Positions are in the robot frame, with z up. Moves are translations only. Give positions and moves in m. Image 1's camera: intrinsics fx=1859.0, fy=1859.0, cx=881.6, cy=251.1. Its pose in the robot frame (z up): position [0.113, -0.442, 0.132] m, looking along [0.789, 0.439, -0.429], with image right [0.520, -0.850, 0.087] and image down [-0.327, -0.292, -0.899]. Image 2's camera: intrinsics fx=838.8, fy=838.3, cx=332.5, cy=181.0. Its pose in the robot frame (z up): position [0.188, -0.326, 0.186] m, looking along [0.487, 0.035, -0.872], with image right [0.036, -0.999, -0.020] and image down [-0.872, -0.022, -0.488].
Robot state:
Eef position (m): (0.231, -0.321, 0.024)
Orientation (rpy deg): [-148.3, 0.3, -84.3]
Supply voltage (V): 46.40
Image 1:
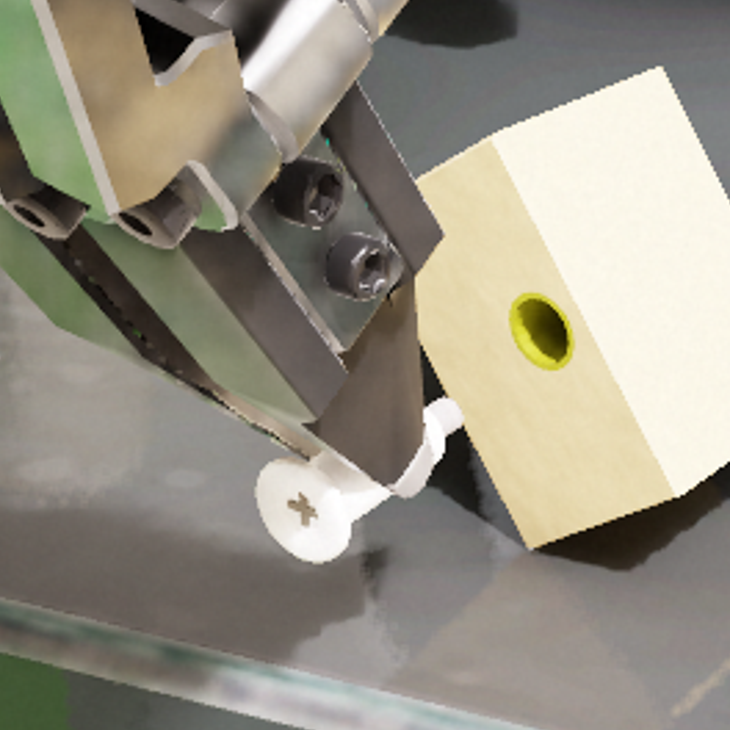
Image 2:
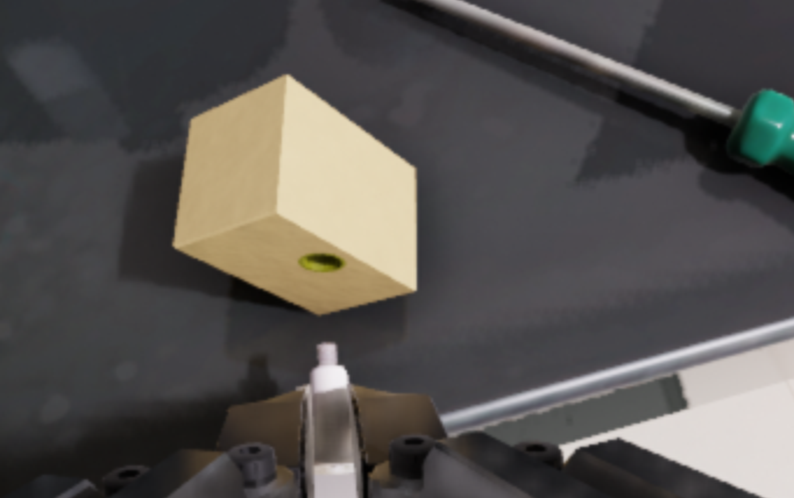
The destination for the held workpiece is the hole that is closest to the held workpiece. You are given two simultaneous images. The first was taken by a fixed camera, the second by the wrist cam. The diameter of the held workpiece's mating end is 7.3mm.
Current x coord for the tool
0.231 m
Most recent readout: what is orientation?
[-148.3, 0.3, -84.3]
